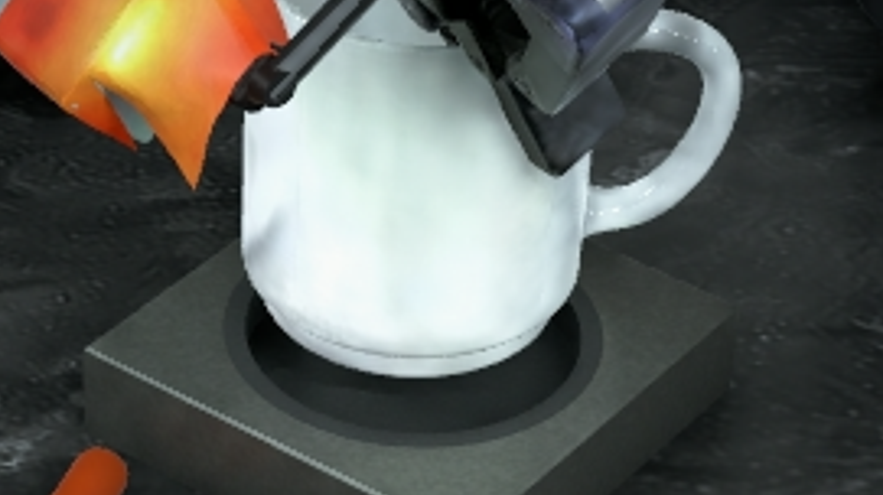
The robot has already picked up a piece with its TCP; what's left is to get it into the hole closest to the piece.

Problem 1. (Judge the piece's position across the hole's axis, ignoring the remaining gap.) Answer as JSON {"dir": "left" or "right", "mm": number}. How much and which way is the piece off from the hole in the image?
{"dir": "left", "mm": 1.7}

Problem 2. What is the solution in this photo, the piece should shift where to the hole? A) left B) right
B

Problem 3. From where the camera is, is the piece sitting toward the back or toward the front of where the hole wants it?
back
